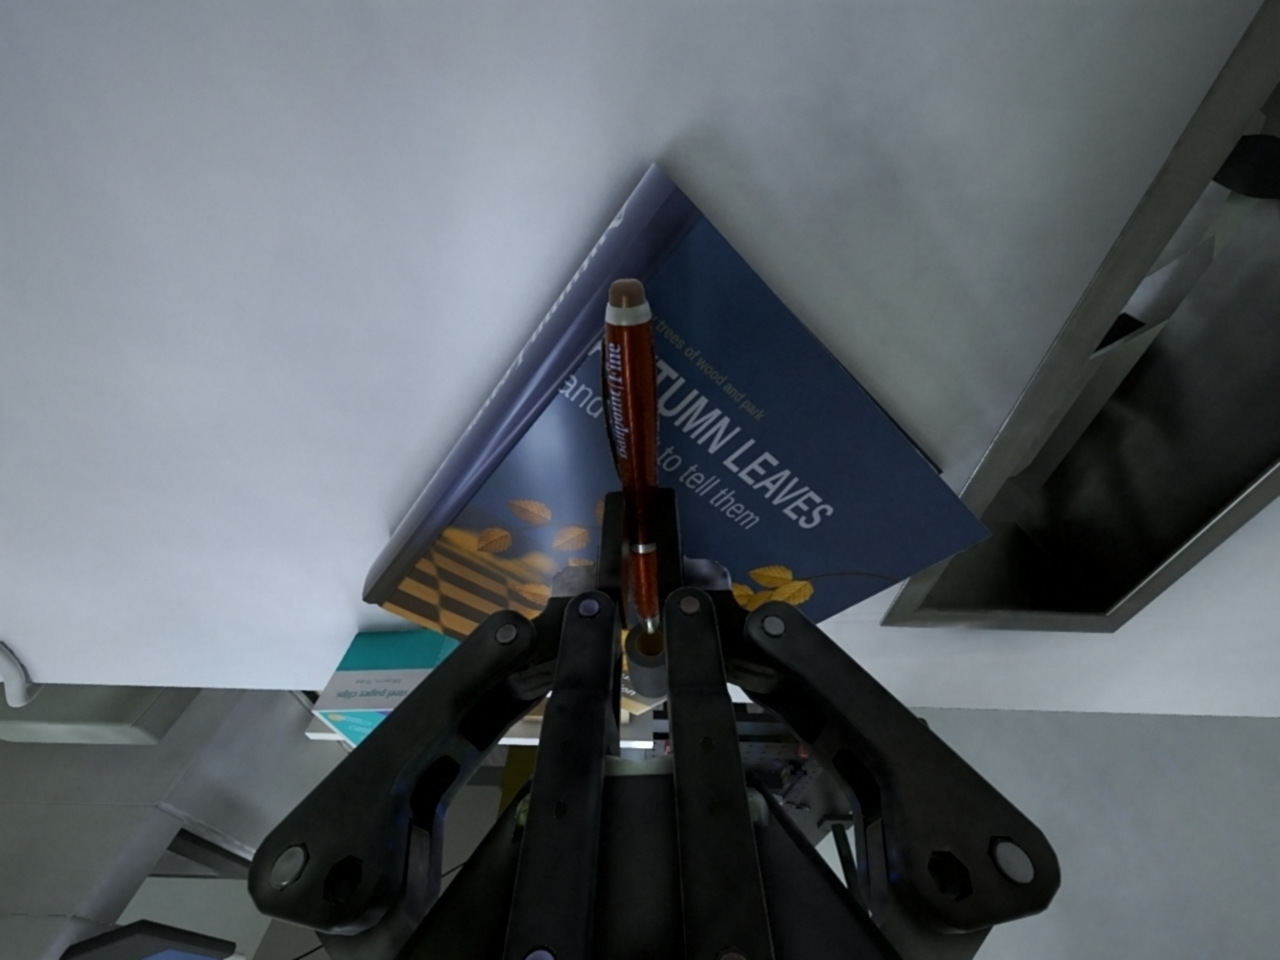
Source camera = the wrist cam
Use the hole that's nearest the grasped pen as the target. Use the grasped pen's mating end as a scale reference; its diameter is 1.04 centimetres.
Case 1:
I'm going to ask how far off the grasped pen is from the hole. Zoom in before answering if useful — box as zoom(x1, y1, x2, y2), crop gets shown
zoom(600, 590, 710, 700)
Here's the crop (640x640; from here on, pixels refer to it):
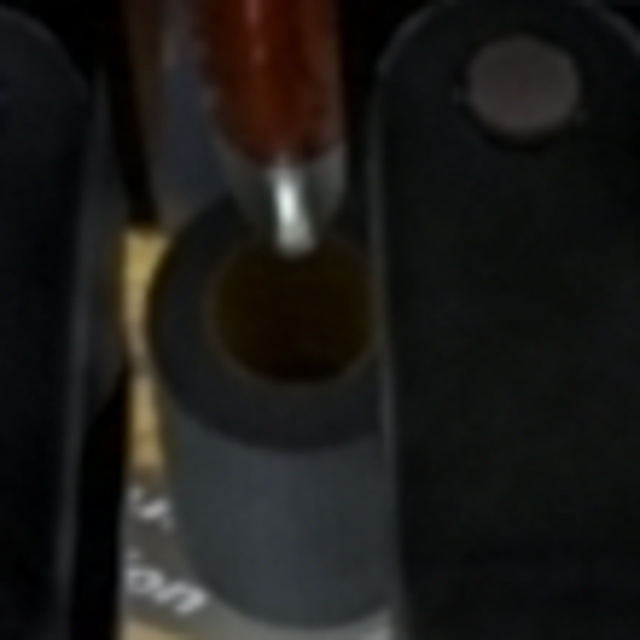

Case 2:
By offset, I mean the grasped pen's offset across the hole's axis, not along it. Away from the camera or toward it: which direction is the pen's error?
Away from the camera.

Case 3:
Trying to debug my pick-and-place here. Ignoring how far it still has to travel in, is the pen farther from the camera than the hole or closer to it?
Farther

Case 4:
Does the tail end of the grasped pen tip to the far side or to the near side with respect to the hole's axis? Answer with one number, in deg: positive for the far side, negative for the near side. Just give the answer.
-0.3
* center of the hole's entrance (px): [295, 308]
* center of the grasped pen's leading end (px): [291, 233]
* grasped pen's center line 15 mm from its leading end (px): [281, 105]
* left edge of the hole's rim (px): [211, 314]
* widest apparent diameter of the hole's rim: 168 px
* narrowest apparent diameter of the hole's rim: 151 px
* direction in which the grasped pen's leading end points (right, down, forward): [0.06, 0.79, 0.61]
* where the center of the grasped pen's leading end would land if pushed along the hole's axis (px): [293, 256]
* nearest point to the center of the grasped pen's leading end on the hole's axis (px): [293, 285]
